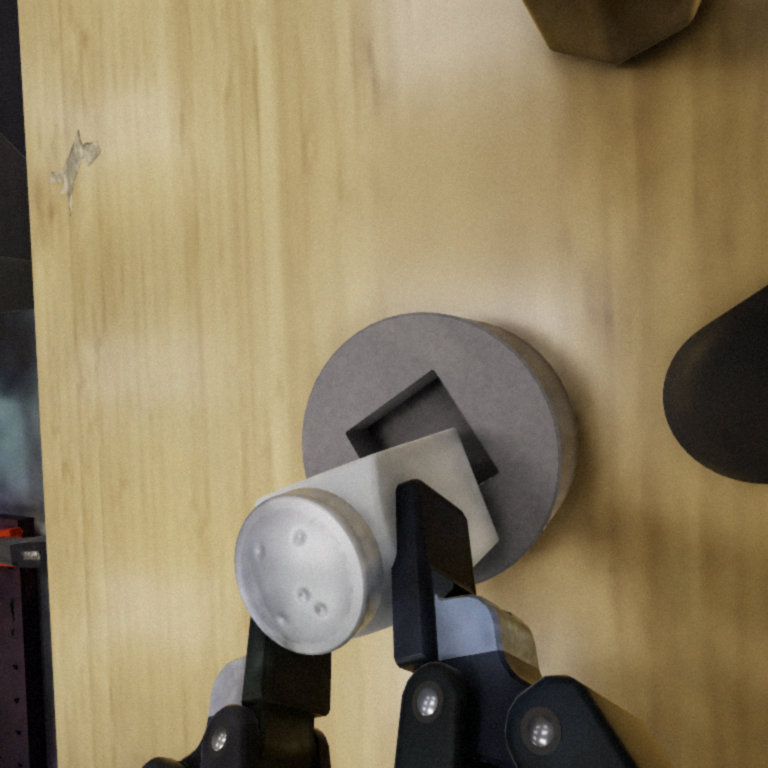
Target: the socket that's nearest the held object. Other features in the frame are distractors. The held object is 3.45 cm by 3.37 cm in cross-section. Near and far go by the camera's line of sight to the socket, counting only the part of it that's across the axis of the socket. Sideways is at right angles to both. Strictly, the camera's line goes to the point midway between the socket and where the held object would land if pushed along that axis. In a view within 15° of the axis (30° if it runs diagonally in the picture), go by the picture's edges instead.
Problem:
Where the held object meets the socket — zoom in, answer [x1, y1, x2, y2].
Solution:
[120, 230, 590, 700]
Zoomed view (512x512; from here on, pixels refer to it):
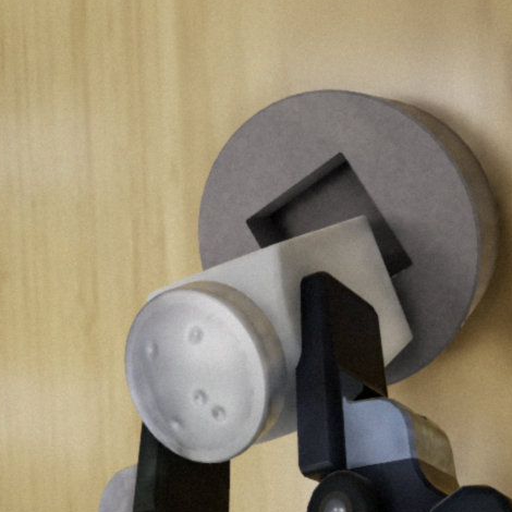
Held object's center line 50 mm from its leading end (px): (236, 350)

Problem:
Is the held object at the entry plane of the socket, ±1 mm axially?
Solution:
Yes

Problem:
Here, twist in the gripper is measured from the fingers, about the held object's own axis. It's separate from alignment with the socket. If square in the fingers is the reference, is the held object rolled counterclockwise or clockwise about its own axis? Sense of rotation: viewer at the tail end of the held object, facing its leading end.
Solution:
Clockwise

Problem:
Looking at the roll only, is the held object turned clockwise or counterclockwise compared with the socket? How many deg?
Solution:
Clockwise, 12 degrees
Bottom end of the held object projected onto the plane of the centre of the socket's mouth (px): (333, 293)
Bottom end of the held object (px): (333, 294)

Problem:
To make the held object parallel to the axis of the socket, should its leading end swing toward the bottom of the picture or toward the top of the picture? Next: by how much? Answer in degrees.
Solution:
0 degrees
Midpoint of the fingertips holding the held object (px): (262, 316)
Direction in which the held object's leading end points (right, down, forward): [0.45, -0.05, 0.89]
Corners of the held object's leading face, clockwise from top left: (260, 254), (366, 213), (414, 338), (302, 369)
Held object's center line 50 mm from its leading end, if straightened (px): (240, 348)

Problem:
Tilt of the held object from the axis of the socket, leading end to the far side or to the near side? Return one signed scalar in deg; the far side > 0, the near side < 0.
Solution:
-1

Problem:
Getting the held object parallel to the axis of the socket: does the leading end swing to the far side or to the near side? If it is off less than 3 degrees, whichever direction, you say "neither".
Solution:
neither

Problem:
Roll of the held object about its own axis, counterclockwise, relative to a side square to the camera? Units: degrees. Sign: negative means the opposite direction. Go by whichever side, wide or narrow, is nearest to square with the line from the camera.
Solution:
-10
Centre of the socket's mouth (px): (324, 241)
